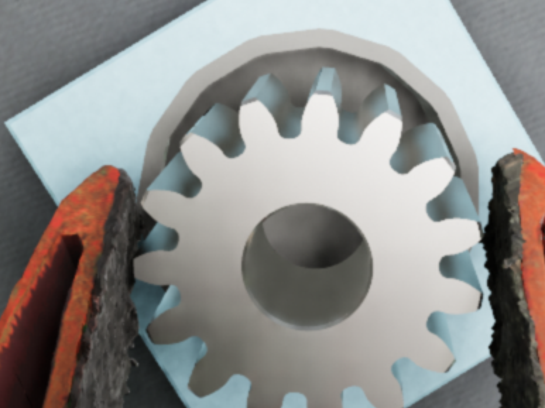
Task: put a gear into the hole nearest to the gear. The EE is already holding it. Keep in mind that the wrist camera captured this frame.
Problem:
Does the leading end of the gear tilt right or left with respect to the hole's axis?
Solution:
right
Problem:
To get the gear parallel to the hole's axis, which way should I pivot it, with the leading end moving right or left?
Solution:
left
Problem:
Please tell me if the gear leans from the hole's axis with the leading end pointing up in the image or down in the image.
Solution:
up
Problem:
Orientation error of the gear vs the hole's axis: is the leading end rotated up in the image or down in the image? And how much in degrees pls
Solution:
3° up
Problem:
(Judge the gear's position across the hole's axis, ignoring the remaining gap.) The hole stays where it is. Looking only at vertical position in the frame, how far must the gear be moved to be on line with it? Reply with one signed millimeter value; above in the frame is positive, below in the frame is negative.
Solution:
+1 mm
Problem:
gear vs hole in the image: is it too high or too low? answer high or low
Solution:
low
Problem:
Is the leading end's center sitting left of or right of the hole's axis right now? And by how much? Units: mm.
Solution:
0 mm
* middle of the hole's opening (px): [310, 200]
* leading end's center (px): [315, 216]
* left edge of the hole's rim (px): [155, 203]
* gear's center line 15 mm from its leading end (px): [310, 244]
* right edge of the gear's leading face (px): [466, 218]
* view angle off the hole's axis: 11°
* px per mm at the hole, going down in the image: 6.7
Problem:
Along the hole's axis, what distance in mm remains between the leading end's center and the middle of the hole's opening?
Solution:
Hard to tell when looking along the axis: about 3 to 21 mm. A side view would help.
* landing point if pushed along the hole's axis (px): [311, 207]
